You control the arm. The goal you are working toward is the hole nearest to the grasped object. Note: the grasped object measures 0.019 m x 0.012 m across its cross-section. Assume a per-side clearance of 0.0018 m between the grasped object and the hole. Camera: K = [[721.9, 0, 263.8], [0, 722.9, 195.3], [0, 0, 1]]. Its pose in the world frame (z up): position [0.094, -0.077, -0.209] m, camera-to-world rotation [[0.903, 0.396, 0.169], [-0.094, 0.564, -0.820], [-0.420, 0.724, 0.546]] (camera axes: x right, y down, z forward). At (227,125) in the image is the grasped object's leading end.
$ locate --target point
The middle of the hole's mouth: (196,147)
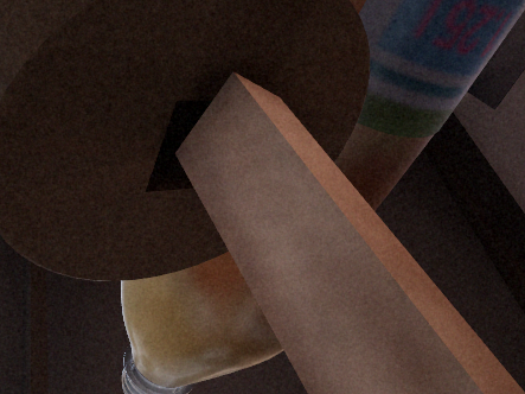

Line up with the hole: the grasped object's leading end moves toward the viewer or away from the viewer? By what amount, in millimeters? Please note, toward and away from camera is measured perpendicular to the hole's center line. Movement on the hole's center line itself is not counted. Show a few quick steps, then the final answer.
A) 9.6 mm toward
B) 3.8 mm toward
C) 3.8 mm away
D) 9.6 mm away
Leading end at (227,125), hole at (196,147)
Gap along the axis ≈ 3.0 mm
Pushed straight in, it lands at (221,115)
Its miss has a component of 13.2 px toward the viewer
Scale that way ≈ 3.43 px/mm
Offset = 13.2 / 3.43 = 3.8 mm
Final answer: C

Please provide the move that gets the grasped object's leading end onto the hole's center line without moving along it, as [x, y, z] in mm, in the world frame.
[-1.7, 1.2, 8.0]

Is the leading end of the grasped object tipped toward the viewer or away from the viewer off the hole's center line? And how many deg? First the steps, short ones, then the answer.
Leading end at (227,125)
50 mm back along its center line: (354,310)
If it were straight, that would be at (370,338)
The difference has a component of 25.9 px toward the viewer
At about 2.65 px/mm, that's 25.9 / 2.65 = 9.8 mm
Its back end leans asin(9.8 / 50) = 11° that way, so its leading end points away from the viewer
Final answer: Away, 11 degrees

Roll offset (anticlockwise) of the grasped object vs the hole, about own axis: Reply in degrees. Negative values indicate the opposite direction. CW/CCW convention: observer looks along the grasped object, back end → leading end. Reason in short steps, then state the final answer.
Across its leading end, its midline runs from (199,164) to (257,84)
Matched to the hole, that would run from (215,167) to (241,80)
So it's rolled about 21° clockwise
Final answer: -21

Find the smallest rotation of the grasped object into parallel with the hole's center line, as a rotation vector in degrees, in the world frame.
[6, -4, -8]

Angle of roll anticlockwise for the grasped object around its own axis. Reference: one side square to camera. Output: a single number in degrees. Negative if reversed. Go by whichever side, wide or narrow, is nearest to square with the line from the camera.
24
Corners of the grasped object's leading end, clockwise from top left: (233,71), (279,97), (222,174), (174,153)
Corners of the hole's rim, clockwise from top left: (176,100), (249,100), (213,186), (145,192)
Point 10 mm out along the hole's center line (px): (217,181)
